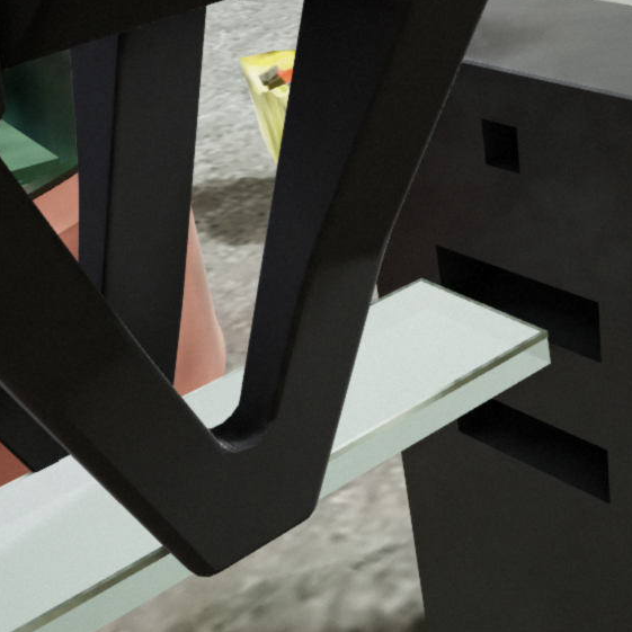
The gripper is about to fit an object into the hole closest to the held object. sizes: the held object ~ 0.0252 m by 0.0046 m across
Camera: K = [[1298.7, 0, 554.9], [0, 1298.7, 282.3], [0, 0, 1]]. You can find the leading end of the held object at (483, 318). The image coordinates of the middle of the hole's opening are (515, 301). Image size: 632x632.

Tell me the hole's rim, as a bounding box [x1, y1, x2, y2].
[435, 244, 602, 363]
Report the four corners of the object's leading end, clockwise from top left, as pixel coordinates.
(421, 277), (547, 330), (551, 363), (426, 307)
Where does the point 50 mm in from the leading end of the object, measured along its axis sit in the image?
(139, 504)
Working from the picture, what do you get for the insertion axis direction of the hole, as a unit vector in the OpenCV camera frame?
[0.68, -0.37, 0.63]
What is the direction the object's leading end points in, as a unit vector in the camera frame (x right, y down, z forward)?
[0.72, -0.39, 0.58]
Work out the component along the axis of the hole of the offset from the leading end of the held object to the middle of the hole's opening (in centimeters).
0.16 cm
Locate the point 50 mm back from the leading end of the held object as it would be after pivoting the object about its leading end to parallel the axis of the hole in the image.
(148, 500)
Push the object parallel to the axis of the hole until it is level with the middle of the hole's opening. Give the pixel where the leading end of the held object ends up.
(492, 313)
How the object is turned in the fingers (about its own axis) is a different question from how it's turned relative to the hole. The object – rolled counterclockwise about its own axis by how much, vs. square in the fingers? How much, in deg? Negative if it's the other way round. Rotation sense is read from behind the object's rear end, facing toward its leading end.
2.2
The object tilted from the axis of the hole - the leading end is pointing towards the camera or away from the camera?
Towards
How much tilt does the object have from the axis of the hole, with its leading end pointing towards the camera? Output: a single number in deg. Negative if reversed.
4.0
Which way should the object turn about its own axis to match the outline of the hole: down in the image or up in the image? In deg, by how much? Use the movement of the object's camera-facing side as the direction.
Down, 1.1°
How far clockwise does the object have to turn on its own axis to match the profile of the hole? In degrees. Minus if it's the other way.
1.1
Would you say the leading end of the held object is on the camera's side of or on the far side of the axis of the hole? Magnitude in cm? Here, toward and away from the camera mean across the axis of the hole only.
Far side, 0.56 cm
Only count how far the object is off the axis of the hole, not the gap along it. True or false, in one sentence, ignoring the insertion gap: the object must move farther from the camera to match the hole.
False, it must not move farther from the camera.
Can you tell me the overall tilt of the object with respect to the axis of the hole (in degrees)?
4.0°
